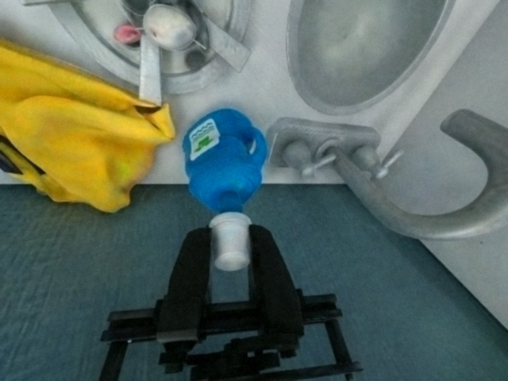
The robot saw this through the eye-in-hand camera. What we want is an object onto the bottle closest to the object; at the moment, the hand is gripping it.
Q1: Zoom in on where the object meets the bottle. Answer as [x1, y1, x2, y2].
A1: [180, 180, 280, 280]
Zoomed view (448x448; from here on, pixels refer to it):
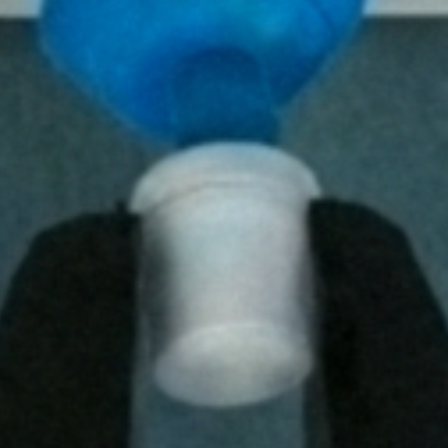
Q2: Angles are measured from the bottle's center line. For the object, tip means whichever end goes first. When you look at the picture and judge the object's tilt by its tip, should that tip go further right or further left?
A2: The tip should go further left.
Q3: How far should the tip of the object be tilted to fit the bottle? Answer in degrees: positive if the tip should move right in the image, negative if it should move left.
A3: -6°
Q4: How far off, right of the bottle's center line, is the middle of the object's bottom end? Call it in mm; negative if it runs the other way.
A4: -2
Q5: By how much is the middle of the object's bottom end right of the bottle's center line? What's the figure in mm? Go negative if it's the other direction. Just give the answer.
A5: -2
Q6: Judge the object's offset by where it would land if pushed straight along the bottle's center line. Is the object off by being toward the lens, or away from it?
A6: Toward the lens, 3 mm.
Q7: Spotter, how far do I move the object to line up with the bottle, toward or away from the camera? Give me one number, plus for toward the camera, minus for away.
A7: -3 mm
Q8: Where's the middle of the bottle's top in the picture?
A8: (228, 141)
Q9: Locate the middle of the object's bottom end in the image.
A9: (226, 200)
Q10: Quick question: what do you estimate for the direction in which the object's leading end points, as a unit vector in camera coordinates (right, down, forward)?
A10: [-0.12, -0.68, 0.72]
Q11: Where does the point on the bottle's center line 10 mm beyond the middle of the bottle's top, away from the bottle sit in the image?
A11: (239, 195)
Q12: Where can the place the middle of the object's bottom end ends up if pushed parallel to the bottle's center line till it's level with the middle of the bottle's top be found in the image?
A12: (214, 131)
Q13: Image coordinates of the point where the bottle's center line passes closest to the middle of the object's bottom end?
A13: (242, 209)
